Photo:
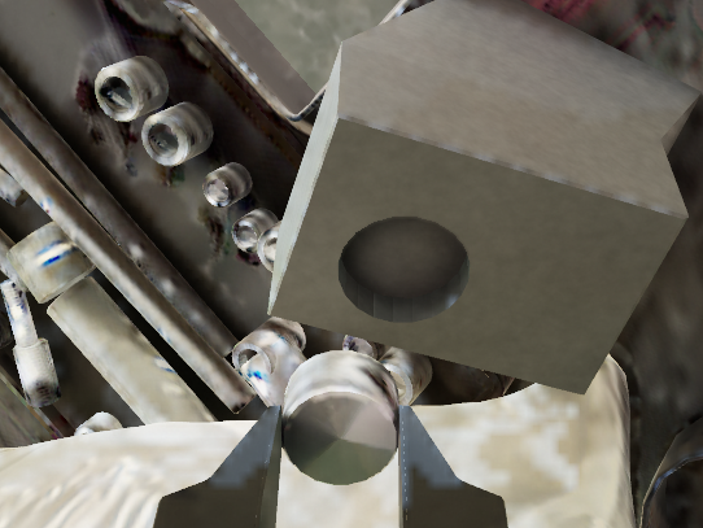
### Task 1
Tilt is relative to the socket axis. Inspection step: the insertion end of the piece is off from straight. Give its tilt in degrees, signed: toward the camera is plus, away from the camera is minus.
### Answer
-11°
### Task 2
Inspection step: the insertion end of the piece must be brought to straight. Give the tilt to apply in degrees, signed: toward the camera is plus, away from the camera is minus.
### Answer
11°
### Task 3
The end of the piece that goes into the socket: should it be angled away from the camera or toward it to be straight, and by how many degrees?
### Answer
Toward the camera, 11°
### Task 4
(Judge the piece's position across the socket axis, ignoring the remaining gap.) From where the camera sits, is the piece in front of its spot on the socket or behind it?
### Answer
behind
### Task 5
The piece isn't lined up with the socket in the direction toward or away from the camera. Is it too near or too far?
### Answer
Too far
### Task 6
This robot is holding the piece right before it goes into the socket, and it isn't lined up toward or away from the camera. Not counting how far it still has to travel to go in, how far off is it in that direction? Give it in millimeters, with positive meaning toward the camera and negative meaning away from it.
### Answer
-8 mm
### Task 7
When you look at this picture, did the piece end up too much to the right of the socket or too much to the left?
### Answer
left
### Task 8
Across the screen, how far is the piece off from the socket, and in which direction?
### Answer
10 mm to the left
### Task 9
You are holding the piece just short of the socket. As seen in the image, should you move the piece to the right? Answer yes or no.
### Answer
Yes
